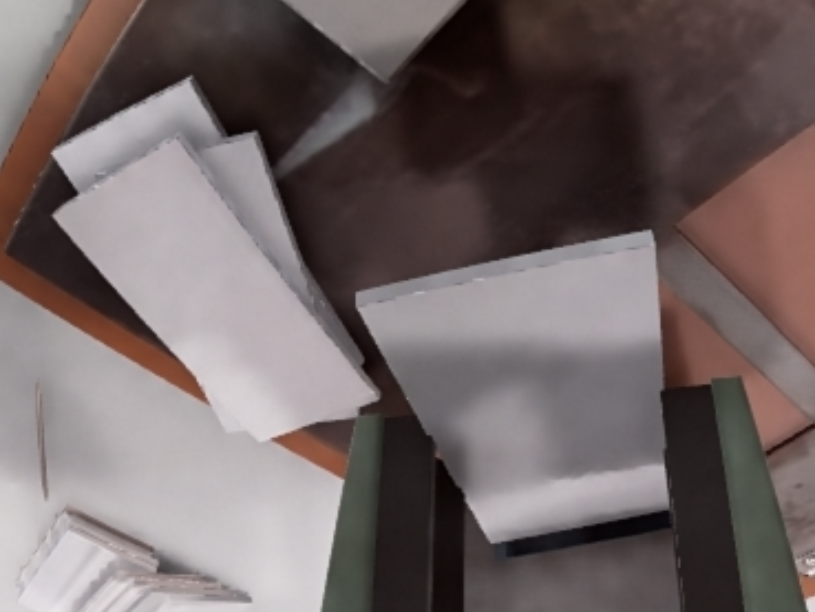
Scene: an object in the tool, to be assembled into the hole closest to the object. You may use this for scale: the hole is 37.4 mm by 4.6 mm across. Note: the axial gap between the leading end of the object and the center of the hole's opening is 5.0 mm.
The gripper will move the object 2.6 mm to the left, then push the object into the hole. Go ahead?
Not yet. That move goes the wrong way. Tilt the object's back end 2° to the left and 13° further from the camera, pivoting on its leading end. Turn it 3° clockwise, as seen from its back end. Move the object 2.6 mm to the right. Then guide it straight in.
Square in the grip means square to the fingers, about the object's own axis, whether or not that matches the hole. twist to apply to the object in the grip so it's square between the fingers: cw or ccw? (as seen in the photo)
cw
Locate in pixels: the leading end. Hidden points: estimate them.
[579, 521]
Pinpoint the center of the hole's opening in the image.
[597, 531]
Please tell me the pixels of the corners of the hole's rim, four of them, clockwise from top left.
[506, 538], [689, 503], [693, 523], [506, 558]
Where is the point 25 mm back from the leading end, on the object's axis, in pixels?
[561, 463]
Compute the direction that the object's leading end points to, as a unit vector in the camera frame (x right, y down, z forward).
[0.12, 0.49, 0.86]
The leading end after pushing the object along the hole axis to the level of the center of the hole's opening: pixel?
[585, 535]
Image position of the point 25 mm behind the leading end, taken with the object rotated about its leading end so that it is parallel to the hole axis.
[545, 439]
